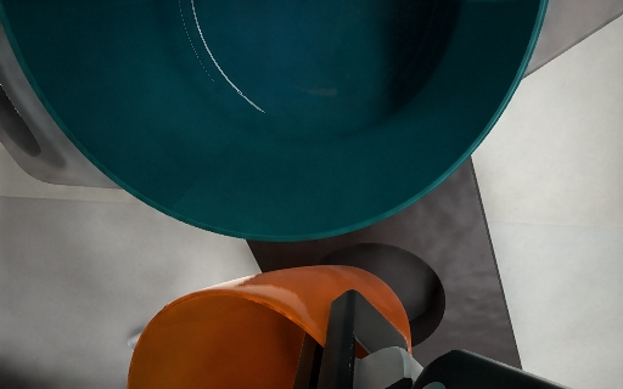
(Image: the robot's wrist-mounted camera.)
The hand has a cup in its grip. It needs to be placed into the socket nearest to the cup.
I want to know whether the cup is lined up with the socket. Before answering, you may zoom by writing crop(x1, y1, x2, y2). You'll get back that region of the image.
crop(190, 59, 520, 389)
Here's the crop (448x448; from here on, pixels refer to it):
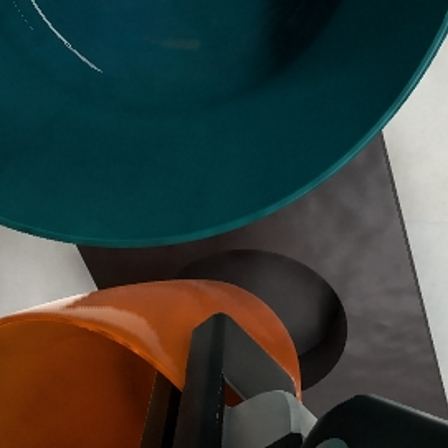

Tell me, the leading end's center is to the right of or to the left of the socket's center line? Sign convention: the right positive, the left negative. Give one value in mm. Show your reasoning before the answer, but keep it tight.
Leading end at (216, 362), socket at (248, 330)
Gap along the axis ≈ 11.0 mm
Pushed straight in, it lands at (218, 337)
Its miss has a component of 28.9 px to the left
Scale that way ≈ 3.16 px/mm
Offset = 28.9 / 3.16 = 9.1 mm
So: -9.1

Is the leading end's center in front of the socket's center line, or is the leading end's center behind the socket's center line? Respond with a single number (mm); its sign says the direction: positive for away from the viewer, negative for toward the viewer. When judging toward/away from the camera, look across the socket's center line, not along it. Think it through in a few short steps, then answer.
Leading end at (216, 362), socket at (248, 330)
Gap along the axis ≈ 11.0 mm
Pushed straight in, it lands at (218, 337)
Its miss has a component of 10.1 px away from the viewer
Scale that way ≈ 2.45 px/mm
Offset = 10.1 / 2.45 = 4.1 mm
So: 4.1

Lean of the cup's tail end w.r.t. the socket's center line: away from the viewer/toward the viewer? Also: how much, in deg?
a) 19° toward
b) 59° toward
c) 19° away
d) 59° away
a

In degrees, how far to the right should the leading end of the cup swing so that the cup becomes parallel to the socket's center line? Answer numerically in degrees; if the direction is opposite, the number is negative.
-18

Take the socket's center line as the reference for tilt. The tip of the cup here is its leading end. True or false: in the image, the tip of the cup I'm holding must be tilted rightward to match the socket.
False
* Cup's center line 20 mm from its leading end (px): (190, 388)
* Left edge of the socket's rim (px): (154, 321)
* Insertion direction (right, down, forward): [0.15, -0.44, 0.89]
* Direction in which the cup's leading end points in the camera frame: [0.44, -0.09, 0.89]
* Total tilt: 26°
